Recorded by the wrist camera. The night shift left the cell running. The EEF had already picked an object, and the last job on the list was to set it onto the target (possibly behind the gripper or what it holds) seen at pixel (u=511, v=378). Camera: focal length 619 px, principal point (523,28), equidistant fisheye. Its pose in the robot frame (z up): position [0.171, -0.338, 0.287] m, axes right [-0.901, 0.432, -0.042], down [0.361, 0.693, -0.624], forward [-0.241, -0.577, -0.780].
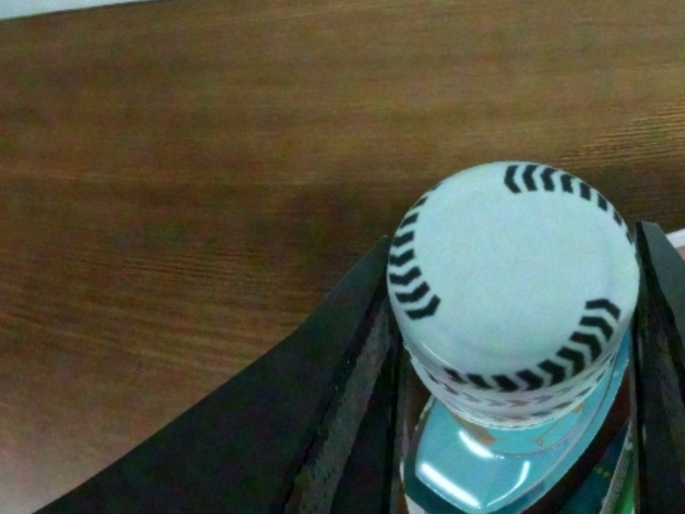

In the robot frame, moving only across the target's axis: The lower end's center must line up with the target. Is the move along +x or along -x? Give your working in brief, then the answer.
Move right ≈ -0.1 mm, along [-0.90, 0.43, 0.00]
Move down in the image ≈ 6.4 mm, along [0.43, 0.90, 0.00]
x: -0.1 × -0.9 + 6.4 × 0.43 = 2.8 mm
Answer: +x
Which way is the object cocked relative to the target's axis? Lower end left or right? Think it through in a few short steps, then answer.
Lower end at (510,337)
30 mm back along its center line: (512,274)
If it were straight, that would be at (495,296)
The difference has a component of 16.8 px right
At about 8.06 px/mm, that's 16.8 / 8.06 = 2.1 mm
Its top leans asin(2.1 / 30) = 4° that way, so its lower end points left
Answer: Left
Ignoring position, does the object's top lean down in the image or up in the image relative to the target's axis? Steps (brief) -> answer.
Lower end at (510,337)
30 mm back along its center line: (512,274)
If it were straight, that would be at (495,296)
The difference has a component of 22.3 px up in the image
At about 7.59 px/mm, that's 22.3 / 7.59 = 2.9 mm
Its top leans asin(2.9 / 30) = 6° that way, so its lower end points down in the image
Answer: Up
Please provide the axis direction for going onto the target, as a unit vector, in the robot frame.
[0.00, 0.00, -1.00]
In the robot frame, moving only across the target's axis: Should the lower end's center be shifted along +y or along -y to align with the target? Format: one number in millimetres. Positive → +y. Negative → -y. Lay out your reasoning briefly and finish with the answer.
Move right ≈ -0.1 mm, along [-0.90, 0.43, 0.00]
Move down in the image ≈ 6.4 mm, along [0.43, 0.90, 0.00]
y: -0.1 × 0.43 + 6.4 × 0.9 = 5.7 mm
Answer: 5.7
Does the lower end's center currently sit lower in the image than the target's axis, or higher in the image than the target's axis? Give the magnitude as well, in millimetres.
Higher, 6.4 mm
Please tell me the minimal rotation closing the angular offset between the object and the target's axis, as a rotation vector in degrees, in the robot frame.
[-3, 6, 0]
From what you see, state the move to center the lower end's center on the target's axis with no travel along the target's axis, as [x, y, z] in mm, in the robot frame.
[2.9, 5.8, 0.0]
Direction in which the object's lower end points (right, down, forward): [-0.03, 0.70, 0.72]
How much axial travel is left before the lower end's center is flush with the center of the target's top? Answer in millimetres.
Hard to tell from nearly end-on: roughly 0 to 11 mm. A look from the side would settle it.
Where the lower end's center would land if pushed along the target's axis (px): (512,343)
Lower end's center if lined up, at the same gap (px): (509,374)
